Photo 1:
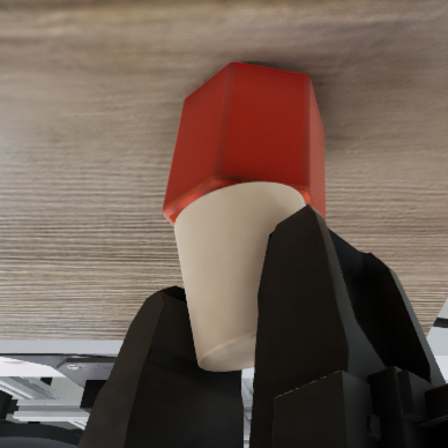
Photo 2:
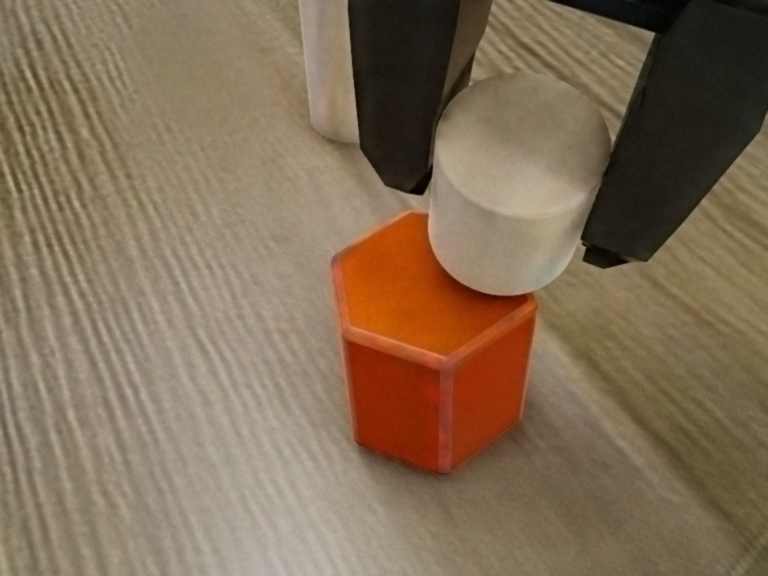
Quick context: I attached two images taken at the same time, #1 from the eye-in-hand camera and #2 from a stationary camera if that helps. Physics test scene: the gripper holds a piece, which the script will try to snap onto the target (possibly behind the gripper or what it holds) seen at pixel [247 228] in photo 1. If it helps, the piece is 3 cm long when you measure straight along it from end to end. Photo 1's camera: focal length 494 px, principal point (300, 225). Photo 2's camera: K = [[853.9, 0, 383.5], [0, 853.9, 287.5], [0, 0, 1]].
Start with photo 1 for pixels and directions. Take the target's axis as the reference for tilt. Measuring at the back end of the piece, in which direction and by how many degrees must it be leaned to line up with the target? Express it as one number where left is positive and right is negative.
+16°
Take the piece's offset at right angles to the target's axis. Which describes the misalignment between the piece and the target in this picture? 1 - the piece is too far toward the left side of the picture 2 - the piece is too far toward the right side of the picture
1
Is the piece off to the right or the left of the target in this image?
The left
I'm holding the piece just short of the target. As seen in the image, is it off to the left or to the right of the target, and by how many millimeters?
To the left, 1.9 mm
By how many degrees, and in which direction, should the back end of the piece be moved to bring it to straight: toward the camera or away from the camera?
4°, toward the camera
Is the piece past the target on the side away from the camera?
No
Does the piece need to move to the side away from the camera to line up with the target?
Yes
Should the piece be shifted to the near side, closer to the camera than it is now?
No
